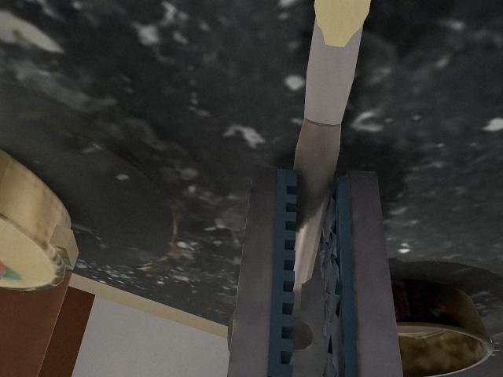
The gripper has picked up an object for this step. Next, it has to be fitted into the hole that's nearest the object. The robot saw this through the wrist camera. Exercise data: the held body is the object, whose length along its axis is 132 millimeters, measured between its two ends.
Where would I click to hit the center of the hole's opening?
[296, 334]
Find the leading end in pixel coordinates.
[291, 306]
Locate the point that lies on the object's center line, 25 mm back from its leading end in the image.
[297, 267]
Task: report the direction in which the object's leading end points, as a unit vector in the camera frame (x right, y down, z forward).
[-0.01, 0.64, 0.76]
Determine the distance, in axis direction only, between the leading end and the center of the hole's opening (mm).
3.5
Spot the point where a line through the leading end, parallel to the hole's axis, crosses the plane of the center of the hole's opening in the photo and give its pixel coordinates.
[290, 310]
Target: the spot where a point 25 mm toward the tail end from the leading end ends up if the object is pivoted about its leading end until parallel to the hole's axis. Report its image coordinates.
[299, 273]
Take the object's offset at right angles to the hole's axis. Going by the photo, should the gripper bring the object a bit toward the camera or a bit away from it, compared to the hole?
A bit toward the camera, 7.1 mm.
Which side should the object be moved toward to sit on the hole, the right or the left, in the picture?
right
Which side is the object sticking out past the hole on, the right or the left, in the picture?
left
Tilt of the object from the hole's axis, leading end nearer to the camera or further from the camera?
Nearer
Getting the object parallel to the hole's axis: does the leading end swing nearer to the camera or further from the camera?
Further
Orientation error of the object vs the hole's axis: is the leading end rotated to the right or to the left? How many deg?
2° right
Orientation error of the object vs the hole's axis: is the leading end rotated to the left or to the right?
Right
